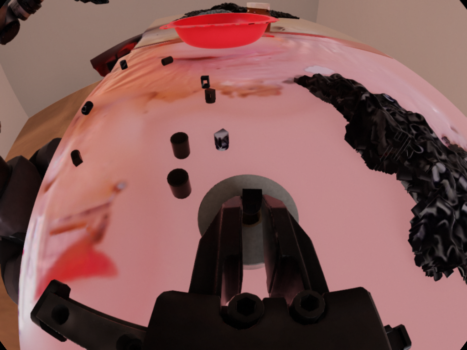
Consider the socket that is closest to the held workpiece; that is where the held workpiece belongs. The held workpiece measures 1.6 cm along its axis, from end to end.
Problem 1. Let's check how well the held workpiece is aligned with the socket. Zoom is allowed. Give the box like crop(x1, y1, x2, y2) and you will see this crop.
crop(190, 140, 290, 240)
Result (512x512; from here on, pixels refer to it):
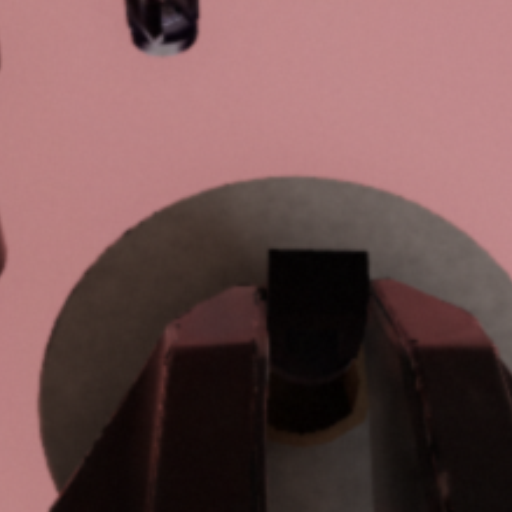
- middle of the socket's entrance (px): (300, 380)
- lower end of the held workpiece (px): (308, 338)
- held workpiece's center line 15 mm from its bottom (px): (318, 286)
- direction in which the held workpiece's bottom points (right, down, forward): [0.02, 0.49, 0.87]
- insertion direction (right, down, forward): [0.02, 0.62, 0.79]
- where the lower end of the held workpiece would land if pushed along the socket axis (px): (305, 364)
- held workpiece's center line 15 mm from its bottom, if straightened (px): (316, 266)
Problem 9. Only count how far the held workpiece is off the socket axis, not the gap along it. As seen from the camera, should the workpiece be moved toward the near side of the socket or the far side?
near
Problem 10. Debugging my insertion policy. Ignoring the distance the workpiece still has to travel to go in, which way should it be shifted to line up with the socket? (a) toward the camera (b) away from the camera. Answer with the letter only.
a
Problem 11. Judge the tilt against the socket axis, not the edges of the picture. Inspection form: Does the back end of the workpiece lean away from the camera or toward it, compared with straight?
The back end leans 8° toward the camera.
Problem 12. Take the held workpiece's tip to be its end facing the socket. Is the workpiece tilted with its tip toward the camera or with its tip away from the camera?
It's tilted 8° with its tip away from the camera.
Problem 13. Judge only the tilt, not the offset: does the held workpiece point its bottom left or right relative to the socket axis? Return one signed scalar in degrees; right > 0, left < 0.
-1
